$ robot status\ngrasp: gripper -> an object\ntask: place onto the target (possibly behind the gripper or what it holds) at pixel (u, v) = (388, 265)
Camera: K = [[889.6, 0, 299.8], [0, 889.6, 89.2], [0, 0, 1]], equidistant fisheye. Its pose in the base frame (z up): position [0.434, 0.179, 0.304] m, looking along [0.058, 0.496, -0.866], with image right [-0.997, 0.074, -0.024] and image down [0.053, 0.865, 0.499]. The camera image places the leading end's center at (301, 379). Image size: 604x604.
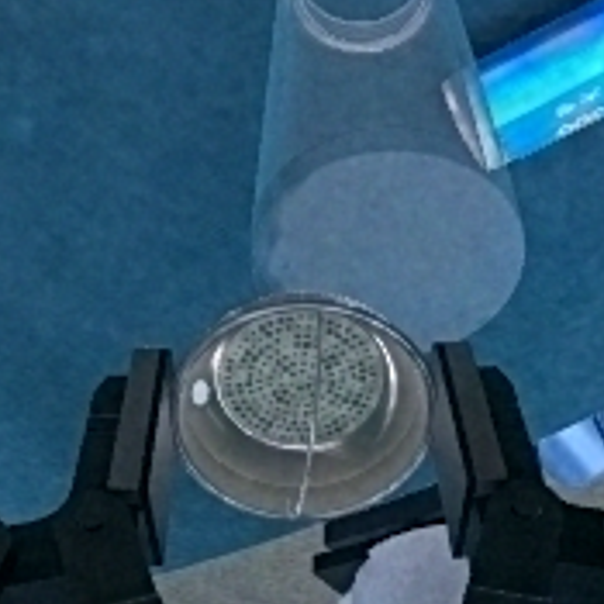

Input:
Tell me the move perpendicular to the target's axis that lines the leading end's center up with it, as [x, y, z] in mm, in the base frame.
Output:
[-19.7, 4.3, 0.0]
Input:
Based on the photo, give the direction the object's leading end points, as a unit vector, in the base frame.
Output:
[0.08, 0.28, -0.96]
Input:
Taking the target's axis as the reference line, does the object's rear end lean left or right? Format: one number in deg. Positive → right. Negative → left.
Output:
+4
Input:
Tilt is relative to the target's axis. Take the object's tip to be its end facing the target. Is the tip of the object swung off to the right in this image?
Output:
No.
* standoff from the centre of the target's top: 39.1 mm
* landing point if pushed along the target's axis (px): (304, 255)
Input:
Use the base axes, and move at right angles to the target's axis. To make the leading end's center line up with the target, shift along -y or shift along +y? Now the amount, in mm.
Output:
4.3 mm +y
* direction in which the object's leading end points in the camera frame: [-0.03, -0.23, 0.97]
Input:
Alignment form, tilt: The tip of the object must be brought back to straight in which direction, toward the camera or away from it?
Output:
The tip must be brought back 16° toward the camera.
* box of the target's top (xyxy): [249, 151, 526, 359]
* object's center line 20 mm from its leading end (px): (304, 436)
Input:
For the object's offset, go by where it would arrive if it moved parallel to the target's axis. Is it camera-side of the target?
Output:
Yes.
